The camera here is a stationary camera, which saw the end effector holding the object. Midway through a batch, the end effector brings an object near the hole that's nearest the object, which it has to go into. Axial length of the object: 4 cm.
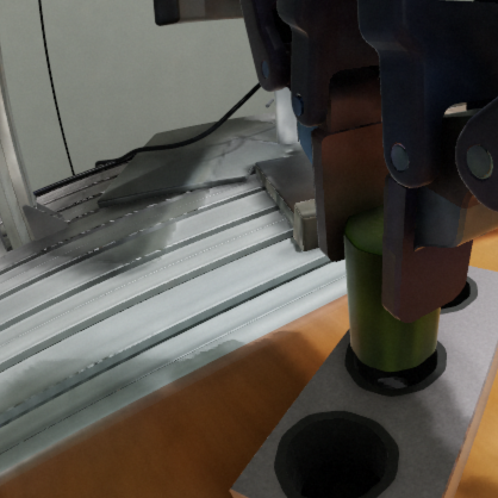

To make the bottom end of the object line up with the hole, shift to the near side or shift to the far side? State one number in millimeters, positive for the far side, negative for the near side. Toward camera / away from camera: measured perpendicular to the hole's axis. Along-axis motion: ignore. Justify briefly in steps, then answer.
Bottom at [393, 338], hole at [395, 357]
Gap along the axis ≈ 9.4 mm
Pushed straight in, it lands at [393, 360]
Its miss has a component of 3.1 px to the near side
Scale that way ≈ 2.12 px/mm
Offset = 3.1 / 2.12 = 1.5 mm
Final answer: 1.5
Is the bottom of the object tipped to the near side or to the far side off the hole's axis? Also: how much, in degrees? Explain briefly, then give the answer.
If it were straight, the object would be seen about 49° from end-on
It's seen about 45° from end-on
Its back end leans 49 - 45 = 4° to the near side, so its bottom points to the far side
Final answer: far side, 4°
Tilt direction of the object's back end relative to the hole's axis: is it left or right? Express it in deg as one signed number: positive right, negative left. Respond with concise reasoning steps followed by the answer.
Bottom at [393, 338]
10 mm back along its center line: [393, 314]
If it were straight, that would be at [393, 313]
The difference has a component of 0.4 px right
At about 3.36 px/mm, that's 0.4 / 3.36 = 0.1 mm
Its back end leans asin(0.1 / 10) = 1° that way, so its bottom points left
Final answer: 1
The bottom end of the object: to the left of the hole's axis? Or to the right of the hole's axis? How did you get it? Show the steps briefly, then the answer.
Bottom at [393, 338], hole at [395, 357]
Gap along the axis ≈ 9.4 mm
Pushed straight in, it lands at [393, 360]
Its miss has a component of 1.9 px left
Scale that way ≈ 3.06 px/mm
Offset = 1.9 / 3.06 = 0.6 mm
Final answer: left
